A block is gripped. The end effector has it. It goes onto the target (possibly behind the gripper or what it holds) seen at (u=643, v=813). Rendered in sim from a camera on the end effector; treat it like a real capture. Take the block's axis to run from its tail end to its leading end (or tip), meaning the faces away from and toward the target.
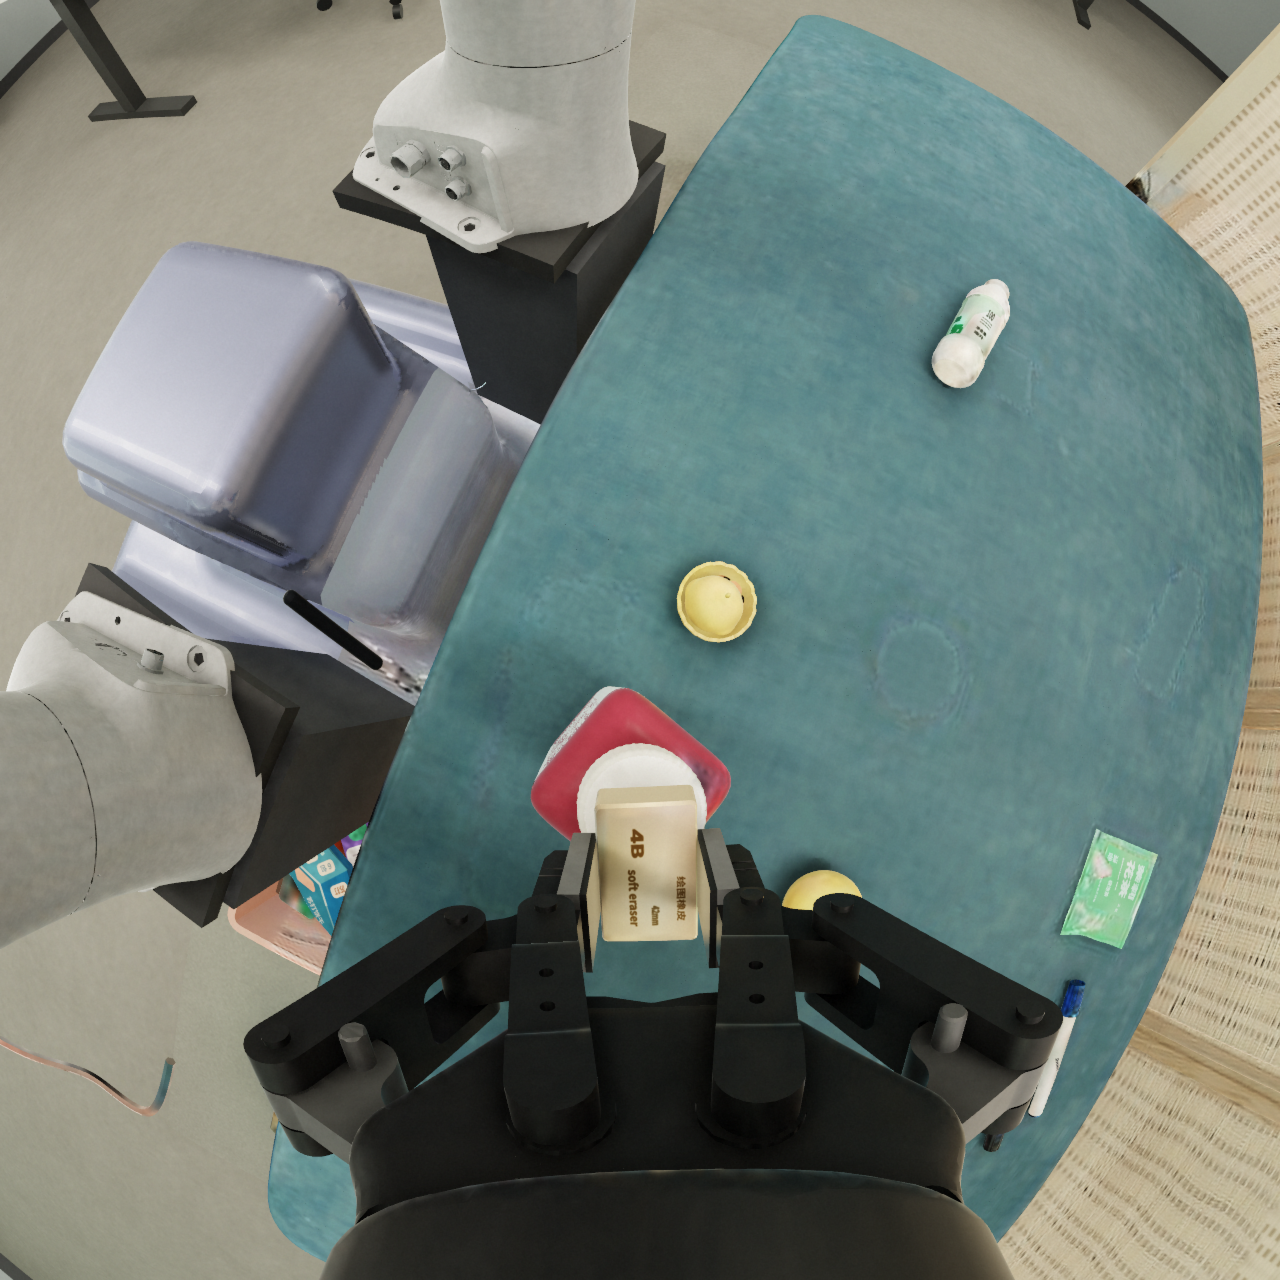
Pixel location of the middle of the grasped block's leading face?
[647, 856]
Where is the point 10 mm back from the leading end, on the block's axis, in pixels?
[647, 872]
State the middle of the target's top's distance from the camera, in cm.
19.1 cm
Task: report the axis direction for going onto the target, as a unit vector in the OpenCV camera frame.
[-0.09, 0.07, 0.99]
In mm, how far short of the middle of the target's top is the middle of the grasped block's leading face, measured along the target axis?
Can't tell exactly when looking along the axis: probably 7 to 27 mm. A side view would help.
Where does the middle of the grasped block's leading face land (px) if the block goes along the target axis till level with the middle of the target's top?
[643, 846]
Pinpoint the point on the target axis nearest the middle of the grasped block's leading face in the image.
[647, 821]
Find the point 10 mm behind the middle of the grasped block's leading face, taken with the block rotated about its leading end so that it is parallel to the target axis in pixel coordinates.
[651, 866]
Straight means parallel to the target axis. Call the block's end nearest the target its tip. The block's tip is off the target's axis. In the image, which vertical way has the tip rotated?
Up
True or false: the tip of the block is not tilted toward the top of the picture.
False
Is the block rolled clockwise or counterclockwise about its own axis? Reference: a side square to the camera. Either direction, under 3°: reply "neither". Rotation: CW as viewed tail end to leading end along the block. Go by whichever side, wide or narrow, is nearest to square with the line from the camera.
neither
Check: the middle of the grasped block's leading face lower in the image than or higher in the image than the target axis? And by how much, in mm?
10 mm lower
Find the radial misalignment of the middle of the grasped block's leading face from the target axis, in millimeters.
10
